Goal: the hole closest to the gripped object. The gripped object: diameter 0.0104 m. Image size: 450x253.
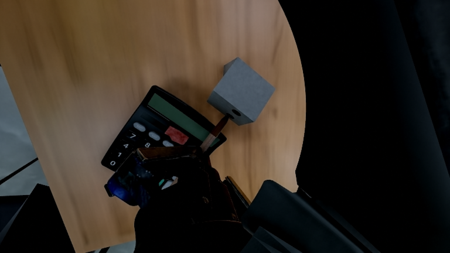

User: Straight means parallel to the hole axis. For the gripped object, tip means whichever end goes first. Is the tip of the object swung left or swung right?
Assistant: It's swung right.
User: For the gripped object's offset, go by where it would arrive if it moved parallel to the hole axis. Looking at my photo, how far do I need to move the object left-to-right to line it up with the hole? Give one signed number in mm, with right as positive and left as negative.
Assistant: +2.5 mm
